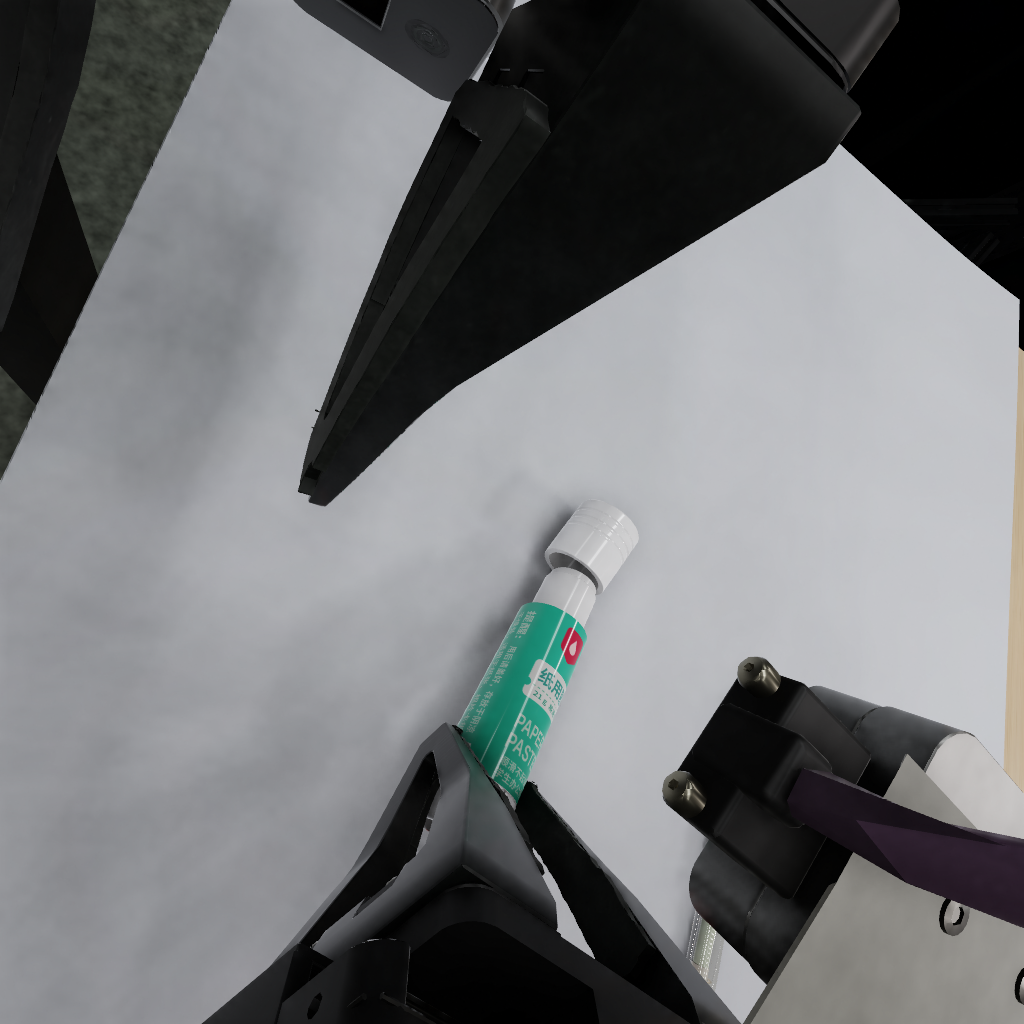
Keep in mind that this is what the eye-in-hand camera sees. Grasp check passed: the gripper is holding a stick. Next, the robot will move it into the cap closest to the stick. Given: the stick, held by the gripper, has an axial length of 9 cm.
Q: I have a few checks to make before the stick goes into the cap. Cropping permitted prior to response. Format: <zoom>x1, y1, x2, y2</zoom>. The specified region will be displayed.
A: <zoom>380, 510, 660, 790</zoom>
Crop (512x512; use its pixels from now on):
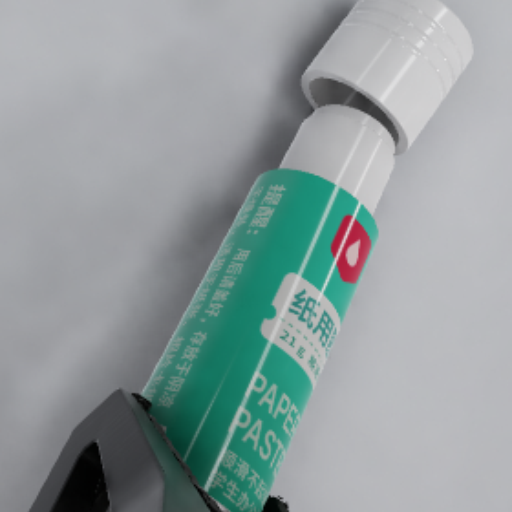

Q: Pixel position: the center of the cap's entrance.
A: (353, 113)

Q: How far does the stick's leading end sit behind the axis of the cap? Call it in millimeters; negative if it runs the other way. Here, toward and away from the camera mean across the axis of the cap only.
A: 0.5

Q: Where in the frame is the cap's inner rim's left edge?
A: (310, 82)

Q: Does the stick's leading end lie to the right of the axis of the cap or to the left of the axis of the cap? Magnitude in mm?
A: 2.3 mm right

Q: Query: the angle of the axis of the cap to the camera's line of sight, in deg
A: 67

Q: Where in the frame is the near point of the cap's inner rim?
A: (365, 96)

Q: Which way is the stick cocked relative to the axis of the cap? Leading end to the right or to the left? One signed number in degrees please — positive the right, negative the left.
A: -8

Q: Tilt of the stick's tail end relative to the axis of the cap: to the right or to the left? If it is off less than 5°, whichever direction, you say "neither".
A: Right

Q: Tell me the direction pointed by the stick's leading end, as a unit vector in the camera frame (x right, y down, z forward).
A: [0.42, -0.67, 0.61]

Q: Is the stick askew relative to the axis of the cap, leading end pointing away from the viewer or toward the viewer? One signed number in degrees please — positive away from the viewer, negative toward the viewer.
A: 13

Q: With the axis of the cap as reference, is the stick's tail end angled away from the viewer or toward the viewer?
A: Toward

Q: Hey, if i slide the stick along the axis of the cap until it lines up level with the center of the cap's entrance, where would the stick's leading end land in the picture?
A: (362, 121)

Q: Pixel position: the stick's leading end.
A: (352, 135)
